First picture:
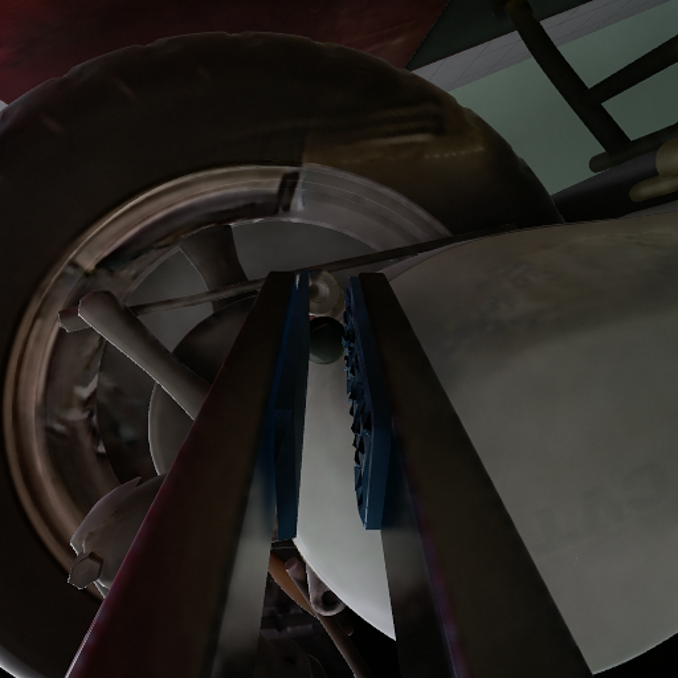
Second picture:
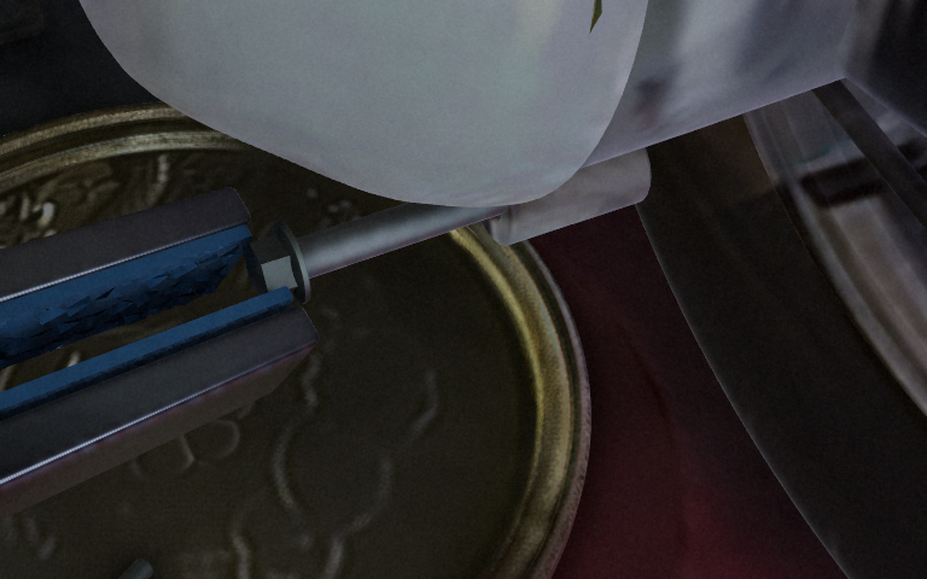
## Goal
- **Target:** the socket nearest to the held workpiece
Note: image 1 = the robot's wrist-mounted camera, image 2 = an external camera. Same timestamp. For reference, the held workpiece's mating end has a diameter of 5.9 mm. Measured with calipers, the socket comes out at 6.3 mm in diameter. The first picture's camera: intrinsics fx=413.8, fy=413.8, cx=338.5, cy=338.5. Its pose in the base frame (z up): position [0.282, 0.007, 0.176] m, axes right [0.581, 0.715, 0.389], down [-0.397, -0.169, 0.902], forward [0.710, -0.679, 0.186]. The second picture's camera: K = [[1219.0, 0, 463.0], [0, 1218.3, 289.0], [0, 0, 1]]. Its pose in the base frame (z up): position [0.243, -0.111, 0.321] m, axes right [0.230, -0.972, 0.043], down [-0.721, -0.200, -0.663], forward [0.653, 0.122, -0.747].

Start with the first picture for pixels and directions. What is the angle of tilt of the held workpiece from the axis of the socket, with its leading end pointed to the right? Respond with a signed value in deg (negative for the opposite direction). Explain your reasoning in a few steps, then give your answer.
Leading end at (310, 323)
30 mm back along its center line: (321, 337)
If it were straight, that would be at (322, 334)
The difference has a component of 1.2 px to the left
At about 3.85 px/mm, that's 1.2 / 3.85 = 0.3 mm
Its back end leans asin(0.3 / 30) = 1° that way, so its leading end points to the right
Answer: 1
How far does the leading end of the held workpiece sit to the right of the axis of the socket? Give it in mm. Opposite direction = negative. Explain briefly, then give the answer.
Leading end at (310, 323), socket at (318, 292)
Gap along the axis ≈ 1.9 mm
Pushed straight in, it lands at (310, 323)
Its miss has a component of 8.1 px to the left
Scale that way ≈ 3.0 px/mm
Offset = 8.1 / 3.0 = 2.7 mm
Answer: -2.7
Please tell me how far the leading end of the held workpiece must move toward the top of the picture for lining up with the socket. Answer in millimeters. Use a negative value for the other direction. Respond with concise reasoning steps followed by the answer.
Leading end at (310, 323), socket at (318, 292)
Gap along the axis ≈ 1.9 mm
Pushed straight in, it lands at (310, 323)
Its miss has a component of 31.1 px toward the bottom of the picture
Scale that way ≈ 3.01 px/mm
Offset = 31.1 / 3.01 = 10.3 mm
Answer: 10.3
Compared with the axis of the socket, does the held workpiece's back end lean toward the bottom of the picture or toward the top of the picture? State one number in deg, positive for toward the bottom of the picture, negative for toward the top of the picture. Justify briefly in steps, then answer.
Leading end at (310, 323)
30 mm back along its center line: (321, 337)
If it were straight, that would be at (322, 334)
The difference has a component of 3.4 px toward the bottom of the picture
At about 3.84 px/mm, that's 3.4 / 3.84 = 0.9 mm
Its back end leans asin(0.9 / 30) = 2° that way, so its leading end points toward the top of the picture
Answer: 2
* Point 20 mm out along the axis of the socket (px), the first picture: (326, 293)
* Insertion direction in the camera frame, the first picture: [-0.17, -0.13, 0.98]
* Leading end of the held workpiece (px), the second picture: (502, 193)
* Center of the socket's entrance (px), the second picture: (489, 201)
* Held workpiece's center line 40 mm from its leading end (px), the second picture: (253, 274)
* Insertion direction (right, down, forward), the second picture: [0.89, -0.31, 0.33]
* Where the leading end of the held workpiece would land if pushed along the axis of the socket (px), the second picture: (513, 189)
